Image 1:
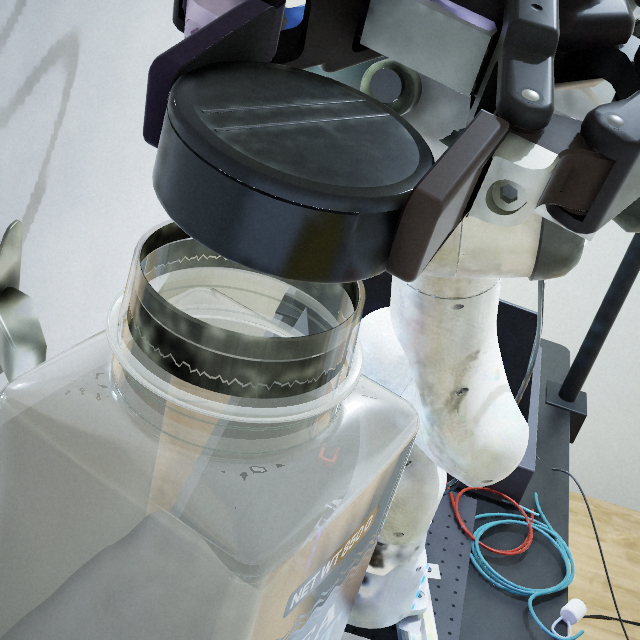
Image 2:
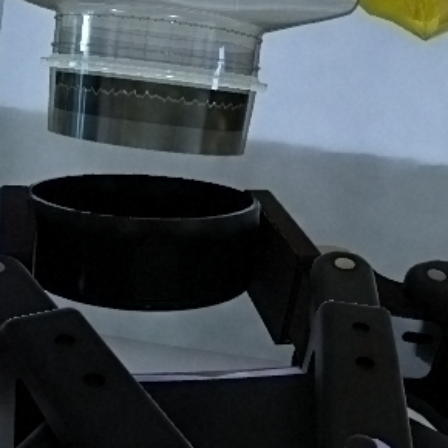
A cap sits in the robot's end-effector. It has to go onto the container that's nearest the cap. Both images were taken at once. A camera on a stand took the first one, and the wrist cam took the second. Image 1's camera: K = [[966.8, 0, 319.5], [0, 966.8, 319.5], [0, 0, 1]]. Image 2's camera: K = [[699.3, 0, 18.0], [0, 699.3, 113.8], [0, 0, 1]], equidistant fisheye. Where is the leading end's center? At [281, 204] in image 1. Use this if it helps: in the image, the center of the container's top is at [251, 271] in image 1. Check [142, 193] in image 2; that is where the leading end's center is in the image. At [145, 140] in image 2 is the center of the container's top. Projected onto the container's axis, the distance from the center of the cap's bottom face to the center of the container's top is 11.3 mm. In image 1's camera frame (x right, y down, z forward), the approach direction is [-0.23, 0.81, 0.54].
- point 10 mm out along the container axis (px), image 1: [261, 229]
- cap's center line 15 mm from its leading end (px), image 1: [301, 142]
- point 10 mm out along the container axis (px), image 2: [140, 180]
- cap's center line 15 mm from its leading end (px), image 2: [138, 255]
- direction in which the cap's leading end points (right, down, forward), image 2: [0.03, -1.00, -0.08]
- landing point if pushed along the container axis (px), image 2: [149, 144]
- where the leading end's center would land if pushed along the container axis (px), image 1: [271, 250]

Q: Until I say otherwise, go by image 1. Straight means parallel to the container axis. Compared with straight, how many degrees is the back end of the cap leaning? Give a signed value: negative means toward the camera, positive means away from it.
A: -3°

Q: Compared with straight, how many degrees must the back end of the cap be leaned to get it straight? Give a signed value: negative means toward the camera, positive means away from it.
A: +3°

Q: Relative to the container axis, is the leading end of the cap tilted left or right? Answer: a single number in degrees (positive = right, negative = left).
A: -4

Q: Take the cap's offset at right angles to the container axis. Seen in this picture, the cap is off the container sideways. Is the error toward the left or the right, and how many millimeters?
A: Toward the right, 3 mm

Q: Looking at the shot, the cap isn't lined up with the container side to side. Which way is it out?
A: Right

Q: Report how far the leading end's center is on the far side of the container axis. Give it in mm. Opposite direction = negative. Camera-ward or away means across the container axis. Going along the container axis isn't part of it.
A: 10

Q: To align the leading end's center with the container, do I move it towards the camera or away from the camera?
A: towards
